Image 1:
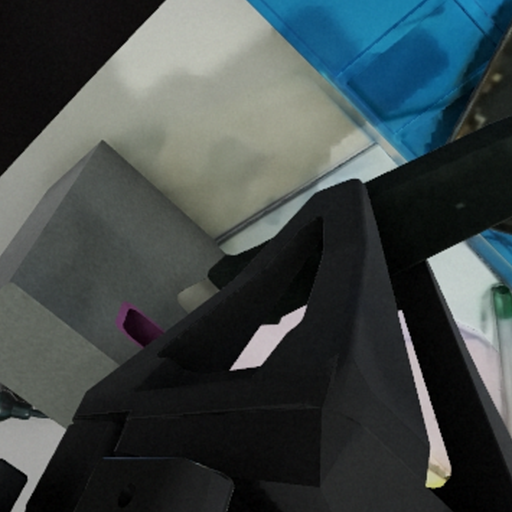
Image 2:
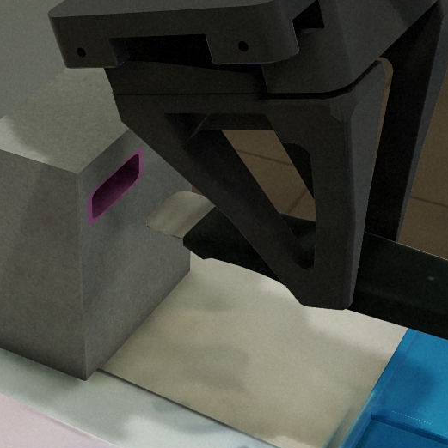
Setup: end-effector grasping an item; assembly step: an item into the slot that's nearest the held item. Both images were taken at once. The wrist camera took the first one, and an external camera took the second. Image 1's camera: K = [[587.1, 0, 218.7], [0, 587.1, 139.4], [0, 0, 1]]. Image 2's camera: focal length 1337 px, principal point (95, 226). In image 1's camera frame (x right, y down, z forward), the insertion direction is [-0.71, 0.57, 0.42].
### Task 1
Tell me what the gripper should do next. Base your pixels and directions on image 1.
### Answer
Swing the item's rear end 5.8° toward the top of the picture, pivoting on its leading end. Move the item 2 mm nearer to the camera. Then push it straight in.
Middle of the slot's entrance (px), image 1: (158, 342)
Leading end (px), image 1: (193, 317)
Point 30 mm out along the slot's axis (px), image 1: (225, 299)
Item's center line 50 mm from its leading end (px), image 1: (330, 252)
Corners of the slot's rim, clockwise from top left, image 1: (130, 305), (191, 355), (186, 381), (121, 329)
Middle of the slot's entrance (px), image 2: (116, 185)
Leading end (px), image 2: (159, 206)
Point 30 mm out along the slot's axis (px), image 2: (203, 213)
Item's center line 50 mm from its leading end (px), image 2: (307, 254)
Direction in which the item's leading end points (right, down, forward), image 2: [-0.80, -0.28, 0.53]
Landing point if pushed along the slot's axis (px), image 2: (115, 192)
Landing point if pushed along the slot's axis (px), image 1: (160, 339)
